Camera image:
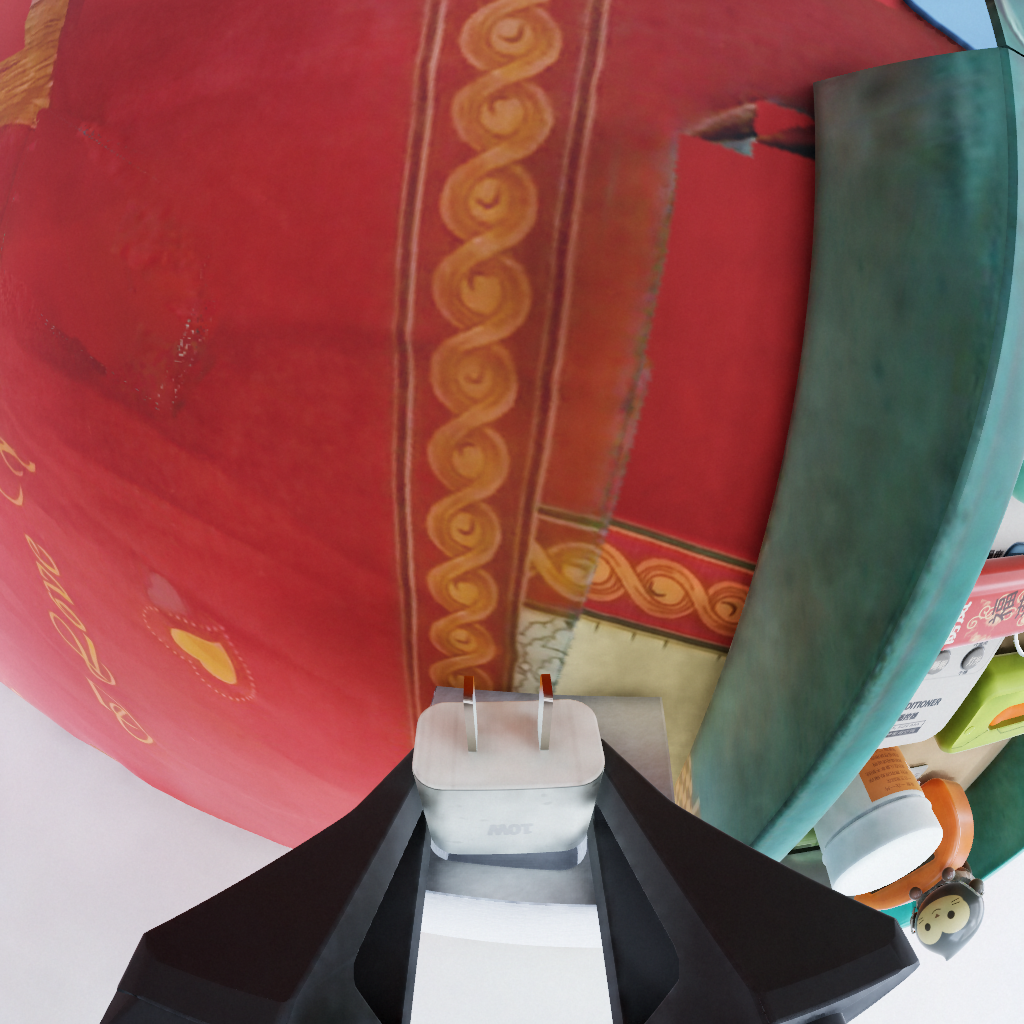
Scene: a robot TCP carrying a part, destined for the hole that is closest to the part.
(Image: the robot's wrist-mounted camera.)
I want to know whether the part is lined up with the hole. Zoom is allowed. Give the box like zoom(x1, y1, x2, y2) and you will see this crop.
zoom(350, 600, 690, 940)
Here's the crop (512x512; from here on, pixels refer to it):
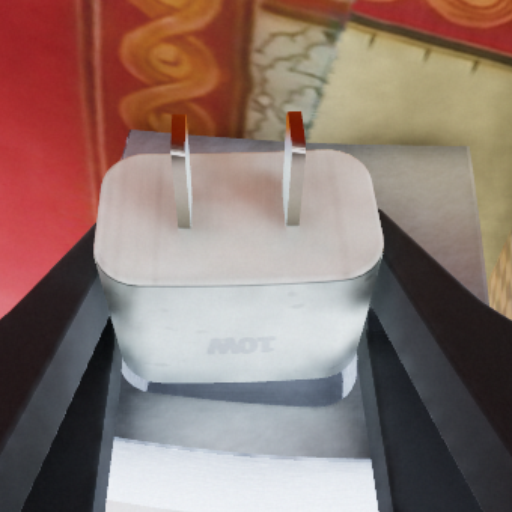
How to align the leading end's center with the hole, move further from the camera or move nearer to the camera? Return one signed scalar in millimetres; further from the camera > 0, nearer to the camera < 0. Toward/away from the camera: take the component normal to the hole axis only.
-2
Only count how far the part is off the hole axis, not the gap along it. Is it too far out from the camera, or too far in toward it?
Too far out from the camera, 2 mm.
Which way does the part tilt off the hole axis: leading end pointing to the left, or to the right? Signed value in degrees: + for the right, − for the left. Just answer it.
-1.4
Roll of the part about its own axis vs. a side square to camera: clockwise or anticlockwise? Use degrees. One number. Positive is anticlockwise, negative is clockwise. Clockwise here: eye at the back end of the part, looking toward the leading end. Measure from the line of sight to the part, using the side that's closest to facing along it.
+1.6
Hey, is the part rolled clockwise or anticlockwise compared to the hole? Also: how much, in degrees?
Anticlockwise, 8.1°
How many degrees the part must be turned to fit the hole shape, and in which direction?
8.1° clockwise
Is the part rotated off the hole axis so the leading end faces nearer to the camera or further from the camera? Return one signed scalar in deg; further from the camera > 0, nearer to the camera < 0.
-1.4
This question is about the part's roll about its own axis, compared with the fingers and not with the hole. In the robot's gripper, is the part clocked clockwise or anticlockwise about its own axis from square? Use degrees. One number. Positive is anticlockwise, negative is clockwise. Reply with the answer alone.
+1.4
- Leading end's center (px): (238, 325)
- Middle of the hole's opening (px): (240, 339)
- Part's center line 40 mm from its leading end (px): (237, 164)
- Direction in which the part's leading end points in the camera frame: [0.00, 0.88, 0.47]
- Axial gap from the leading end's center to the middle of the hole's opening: 2 mm
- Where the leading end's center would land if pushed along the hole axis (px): (238, 330)
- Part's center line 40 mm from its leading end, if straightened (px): (229, 171)
